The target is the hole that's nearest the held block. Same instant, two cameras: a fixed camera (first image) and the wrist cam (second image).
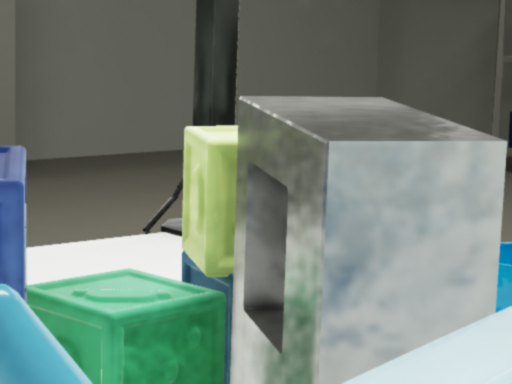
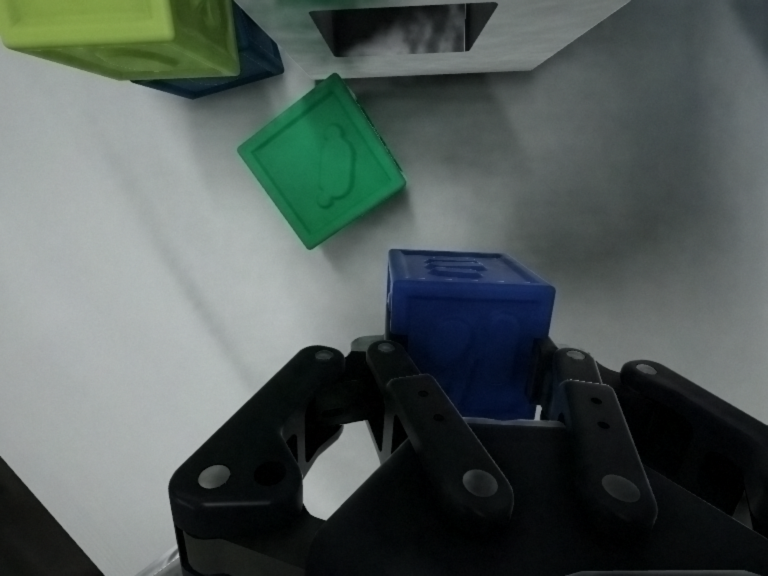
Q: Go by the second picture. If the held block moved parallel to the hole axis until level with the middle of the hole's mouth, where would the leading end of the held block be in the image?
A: [465, 24]
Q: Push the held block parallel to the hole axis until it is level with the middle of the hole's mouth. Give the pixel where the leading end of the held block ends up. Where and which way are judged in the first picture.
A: [280, 242]
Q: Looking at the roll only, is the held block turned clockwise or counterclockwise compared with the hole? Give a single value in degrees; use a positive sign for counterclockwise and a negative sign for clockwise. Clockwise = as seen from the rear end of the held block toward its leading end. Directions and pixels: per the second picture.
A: -3
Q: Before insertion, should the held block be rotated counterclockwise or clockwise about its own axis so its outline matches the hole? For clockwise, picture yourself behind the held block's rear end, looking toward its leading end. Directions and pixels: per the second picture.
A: Counterclockwise
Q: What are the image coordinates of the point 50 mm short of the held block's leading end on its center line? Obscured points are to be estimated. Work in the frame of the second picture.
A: [448, 380]
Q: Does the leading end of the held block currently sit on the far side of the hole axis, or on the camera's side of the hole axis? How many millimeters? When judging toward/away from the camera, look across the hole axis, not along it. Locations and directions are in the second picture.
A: Camera's side, 6.5 mm
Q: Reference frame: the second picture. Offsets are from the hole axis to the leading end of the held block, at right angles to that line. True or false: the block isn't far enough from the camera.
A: True
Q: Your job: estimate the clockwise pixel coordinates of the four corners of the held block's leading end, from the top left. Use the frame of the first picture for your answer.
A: [26, 144], [26, 302], [25, 360], [24, 182]
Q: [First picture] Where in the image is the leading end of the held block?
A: [25, 247]
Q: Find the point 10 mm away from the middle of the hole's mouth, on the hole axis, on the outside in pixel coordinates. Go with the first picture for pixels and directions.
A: [235, 253]
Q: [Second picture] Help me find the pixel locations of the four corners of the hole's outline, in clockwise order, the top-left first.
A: [307, 11], [500, 1], [468, 51], [334, 57]
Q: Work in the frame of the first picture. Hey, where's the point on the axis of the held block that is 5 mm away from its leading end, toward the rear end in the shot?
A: [9, 247]
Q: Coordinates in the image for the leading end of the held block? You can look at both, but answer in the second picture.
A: [460, 264]
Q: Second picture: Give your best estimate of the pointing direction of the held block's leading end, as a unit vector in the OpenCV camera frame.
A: [0.05, -0.96, -0.29]
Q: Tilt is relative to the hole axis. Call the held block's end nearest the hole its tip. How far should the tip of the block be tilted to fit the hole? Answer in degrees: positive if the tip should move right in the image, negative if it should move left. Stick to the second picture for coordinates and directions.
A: -5°
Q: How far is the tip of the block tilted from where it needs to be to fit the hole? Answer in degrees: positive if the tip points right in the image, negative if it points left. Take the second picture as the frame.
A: +5°
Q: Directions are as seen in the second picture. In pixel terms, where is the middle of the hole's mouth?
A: [402, 34]
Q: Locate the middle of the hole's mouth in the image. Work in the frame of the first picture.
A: [264, 252]
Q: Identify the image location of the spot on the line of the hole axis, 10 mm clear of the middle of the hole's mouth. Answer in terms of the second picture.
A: [402, 66]
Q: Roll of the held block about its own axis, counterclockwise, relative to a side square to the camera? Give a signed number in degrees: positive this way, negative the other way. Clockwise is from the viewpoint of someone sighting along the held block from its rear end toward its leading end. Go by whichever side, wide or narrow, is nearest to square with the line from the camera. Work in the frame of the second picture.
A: -13
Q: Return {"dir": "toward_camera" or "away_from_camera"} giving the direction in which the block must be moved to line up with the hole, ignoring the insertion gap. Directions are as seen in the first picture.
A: {"dir": "away_from_camera"}
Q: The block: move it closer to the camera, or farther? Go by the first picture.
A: Farther
